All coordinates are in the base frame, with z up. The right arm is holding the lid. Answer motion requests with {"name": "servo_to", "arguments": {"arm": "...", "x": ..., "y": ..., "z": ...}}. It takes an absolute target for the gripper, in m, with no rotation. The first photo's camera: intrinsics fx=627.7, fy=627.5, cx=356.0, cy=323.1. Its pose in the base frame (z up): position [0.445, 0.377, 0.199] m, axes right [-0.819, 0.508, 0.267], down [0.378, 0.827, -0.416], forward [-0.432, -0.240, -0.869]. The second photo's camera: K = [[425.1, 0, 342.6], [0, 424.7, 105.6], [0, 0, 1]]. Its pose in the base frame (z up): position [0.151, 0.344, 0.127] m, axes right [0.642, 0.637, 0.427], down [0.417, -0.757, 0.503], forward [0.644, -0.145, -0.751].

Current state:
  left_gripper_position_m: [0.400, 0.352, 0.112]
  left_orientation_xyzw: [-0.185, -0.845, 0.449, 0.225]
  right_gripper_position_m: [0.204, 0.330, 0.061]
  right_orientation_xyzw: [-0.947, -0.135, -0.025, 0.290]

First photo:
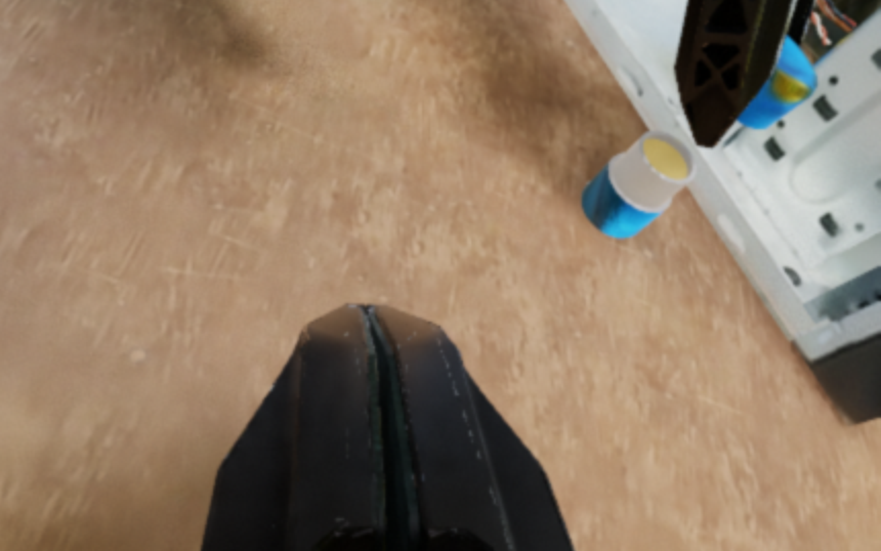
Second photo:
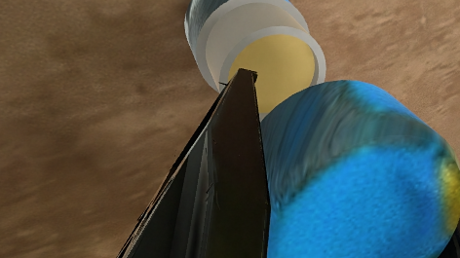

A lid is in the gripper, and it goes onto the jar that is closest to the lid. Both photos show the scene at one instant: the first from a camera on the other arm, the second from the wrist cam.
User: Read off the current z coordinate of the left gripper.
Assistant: 0.112 m
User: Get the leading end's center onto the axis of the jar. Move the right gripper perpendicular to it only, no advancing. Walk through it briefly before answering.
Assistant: Now at [0.204, 0.330, 0.061]
Move by [0.001, 0.000, 0.000]
x: 0.204 + 0.001 = 0.205
y: 0.330 + 0.000 = 0.330
z: 0.061 + 0.000 = 0.061
Answer: {"name": "servo_to", "arguments": {"arm": "right", "x": 0.205, "y": 0.330, "z": 0.061}}
